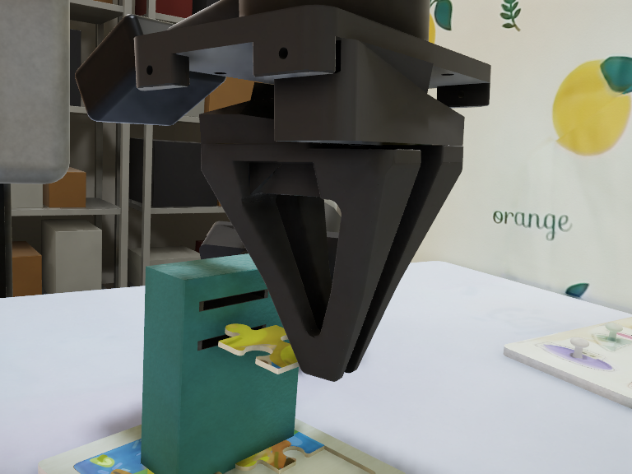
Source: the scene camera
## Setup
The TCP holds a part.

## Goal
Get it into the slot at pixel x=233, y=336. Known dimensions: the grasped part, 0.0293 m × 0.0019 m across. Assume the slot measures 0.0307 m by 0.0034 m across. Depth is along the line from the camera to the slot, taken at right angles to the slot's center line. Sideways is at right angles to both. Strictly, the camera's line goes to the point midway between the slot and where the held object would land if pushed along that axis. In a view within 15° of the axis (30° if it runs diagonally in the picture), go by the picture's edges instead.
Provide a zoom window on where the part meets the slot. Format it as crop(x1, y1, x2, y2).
crop(120, 220, 330, 430)
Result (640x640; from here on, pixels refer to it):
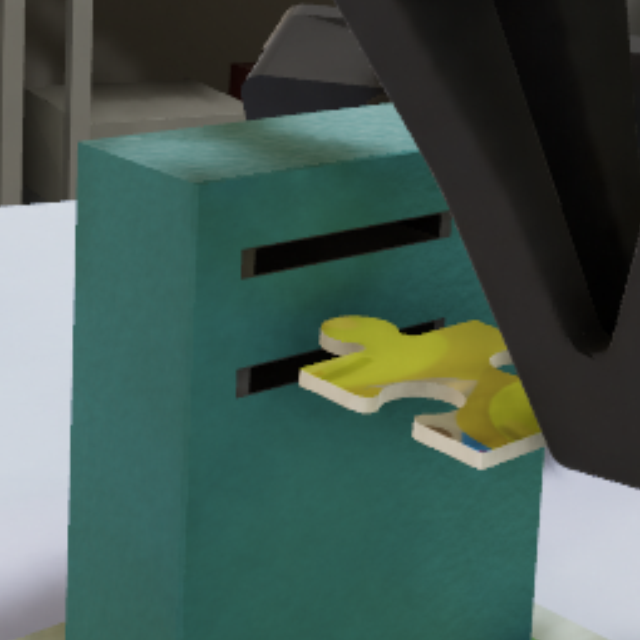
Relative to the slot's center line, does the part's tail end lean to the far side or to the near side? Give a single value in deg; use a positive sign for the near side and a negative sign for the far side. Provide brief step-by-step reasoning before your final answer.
If it were straight, the part would be seen about 44° from end-on
It's seen about 47° from end-on
Its tail end leans 47 - 44 = 3° to the far side, so its leading end points to the near side
=> -3
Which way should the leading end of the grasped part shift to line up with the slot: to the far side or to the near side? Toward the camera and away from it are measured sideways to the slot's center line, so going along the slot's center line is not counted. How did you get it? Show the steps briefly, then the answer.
Leading end at (333, 325), slot at (346, 355)
Gap along the axis ≈ 3.8 mm
Pushed straight in, it lands at (314, 317)
Its miss has a component of 45.0 px to the near side
Scale that way ≈ 5.66 px/mm
Offset = 45.0 / 5.66 = 8.0 mm
=> Far side
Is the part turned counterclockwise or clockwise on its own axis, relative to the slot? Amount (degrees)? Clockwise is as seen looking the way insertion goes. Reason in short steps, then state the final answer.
Across its leading end, its midline runs from (332, 333) to (333, 318)
Matched to the slot, that would run from (332, 333) to (333, 318)
So it's rolled about 0°
=> 0°
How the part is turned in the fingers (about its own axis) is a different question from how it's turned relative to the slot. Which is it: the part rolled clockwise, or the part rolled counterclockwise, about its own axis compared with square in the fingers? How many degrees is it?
Clockwise, 1°
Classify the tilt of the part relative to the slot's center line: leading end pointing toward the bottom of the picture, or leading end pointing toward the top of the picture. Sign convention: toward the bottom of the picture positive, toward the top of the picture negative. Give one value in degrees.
0
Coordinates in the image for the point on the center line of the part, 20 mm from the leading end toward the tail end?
(447, 374)
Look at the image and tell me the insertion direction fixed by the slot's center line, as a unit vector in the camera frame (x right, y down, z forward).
[-0.74, -0.16, 0.66]
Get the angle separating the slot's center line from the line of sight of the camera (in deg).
44°
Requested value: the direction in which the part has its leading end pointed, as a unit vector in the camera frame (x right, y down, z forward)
[-0.77, -0.19, 0.61]
